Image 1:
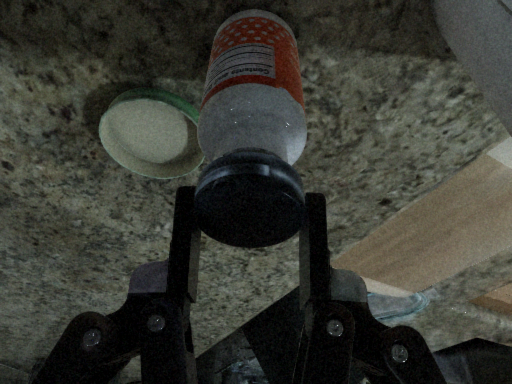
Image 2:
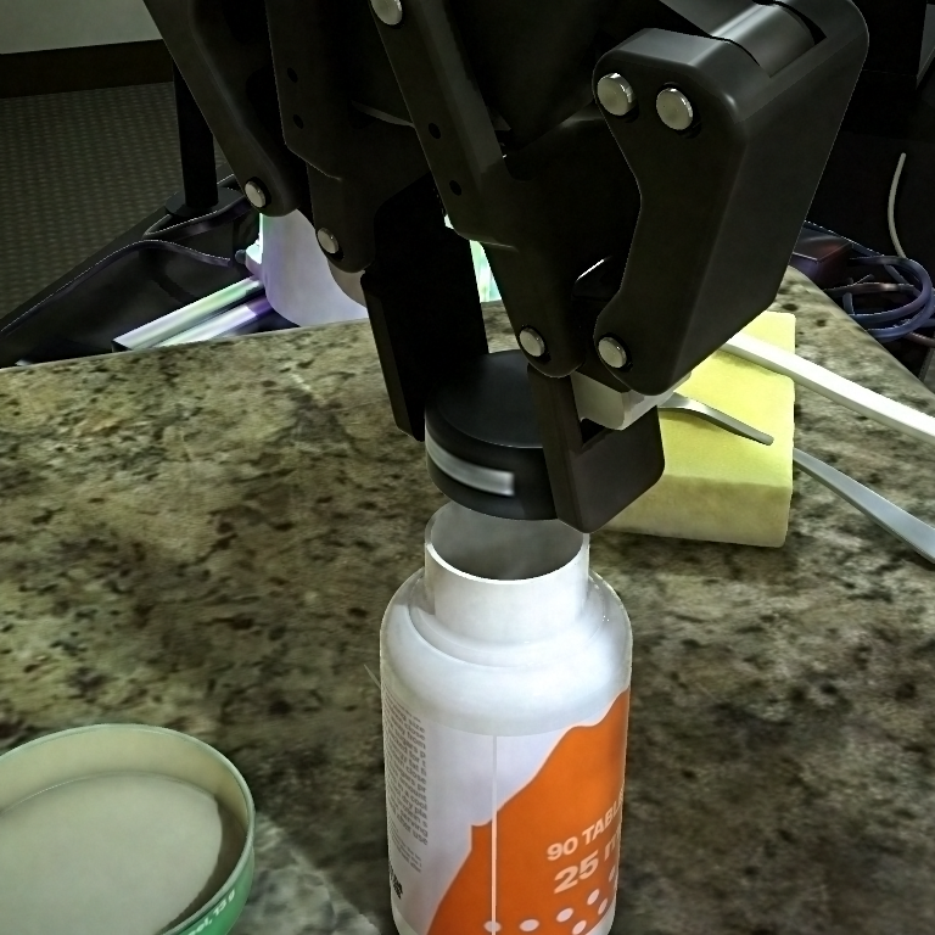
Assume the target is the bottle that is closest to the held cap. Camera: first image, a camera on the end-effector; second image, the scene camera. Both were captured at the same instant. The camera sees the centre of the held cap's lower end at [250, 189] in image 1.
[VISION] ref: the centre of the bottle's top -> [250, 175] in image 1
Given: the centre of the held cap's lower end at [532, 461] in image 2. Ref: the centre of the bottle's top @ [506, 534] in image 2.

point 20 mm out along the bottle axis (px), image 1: [249, 213]
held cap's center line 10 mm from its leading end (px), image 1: [249, 211]
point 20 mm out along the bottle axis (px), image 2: [507, 445]
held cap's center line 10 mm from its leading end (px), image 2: [532, 416]
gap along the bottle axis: 14 mm
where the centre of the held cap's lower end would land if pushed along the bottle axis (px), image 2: [531, 521]
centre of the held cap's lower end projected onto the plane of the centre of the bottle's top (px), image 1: [251, 164]
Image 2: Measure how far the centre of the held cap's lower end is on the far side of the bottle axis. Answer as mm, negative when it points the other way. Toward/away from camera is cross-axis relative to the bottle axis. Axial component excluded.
5
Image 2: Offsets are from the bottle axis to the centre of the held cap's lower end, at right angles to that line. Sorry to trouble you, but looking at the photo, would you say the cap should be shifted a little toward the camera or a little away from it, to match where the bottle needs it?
toward
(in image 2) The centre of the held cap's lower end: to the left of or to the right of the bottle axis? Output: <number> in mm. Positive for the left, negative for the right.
-5
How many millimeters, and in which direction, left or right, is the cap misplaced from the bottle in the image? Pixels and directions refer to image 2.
5 mm, right
